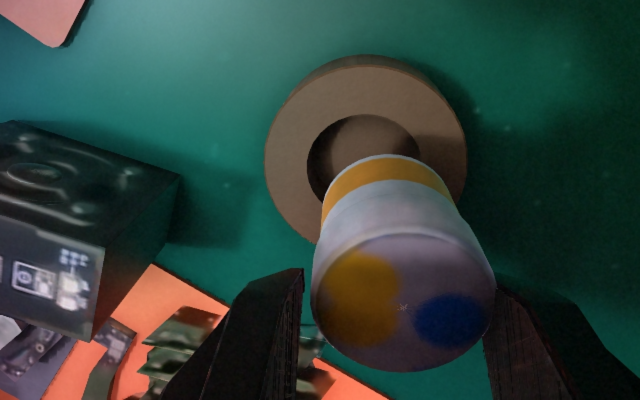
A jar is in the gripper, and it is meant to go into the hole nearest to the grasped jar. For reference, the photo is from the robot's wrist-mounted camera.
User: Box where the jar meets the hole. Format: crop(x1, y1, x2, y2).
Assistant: crop(240, 20, 530, 310)
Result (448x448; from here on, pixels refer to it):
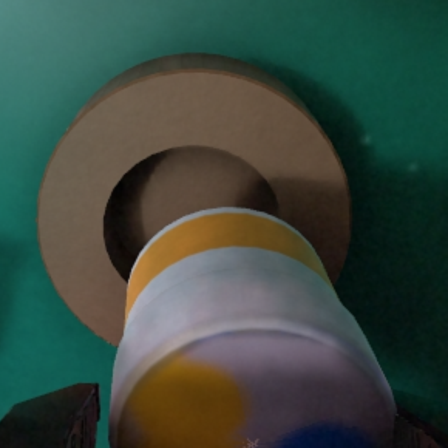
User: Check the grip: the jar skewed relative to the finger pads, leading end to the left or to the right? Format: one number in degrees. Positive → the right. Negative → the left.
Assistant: 0
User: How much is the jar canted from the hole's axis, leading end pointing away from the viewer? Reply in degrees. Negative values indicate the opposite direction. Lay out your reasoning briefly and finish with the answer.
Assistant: If it were straight, the jar would be seen about 25° from end-on
It's seen about 27° from end-on
Its back end leans 27 - 25 = 2° away from the viewer, so its leading end points toward the viewer
Answer: -2
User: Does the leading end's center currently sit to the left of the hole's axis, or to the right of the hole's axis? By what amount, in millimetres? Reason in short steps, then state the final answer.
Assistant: Leading end at (225, 293), hole at (191, 230)
Gap along the axis ≈ 21.8 mm
Pushed straight in, it lands at (221, 245)
Its miss has a component of 28.9 px to the right
Scale that way ≈ 5.42 px/mm
Offset = 28.9 / 5.42 = 5.3 mm
Answer: right, 5.3 mm
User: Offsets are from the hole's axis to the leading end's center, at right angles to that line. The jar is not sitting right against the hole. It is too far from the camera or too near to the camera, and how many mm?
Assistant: Too far from the camera, by 3.2 mm.
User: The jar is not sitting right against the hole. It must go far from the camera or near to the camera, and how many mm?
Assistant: Near to the camera, by 3.2 mm.
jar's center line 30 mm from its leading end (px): (238, 399)
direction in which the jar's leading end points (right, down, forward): [0.06, -0.43, 0.90]
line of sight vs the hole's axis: 20 degrees
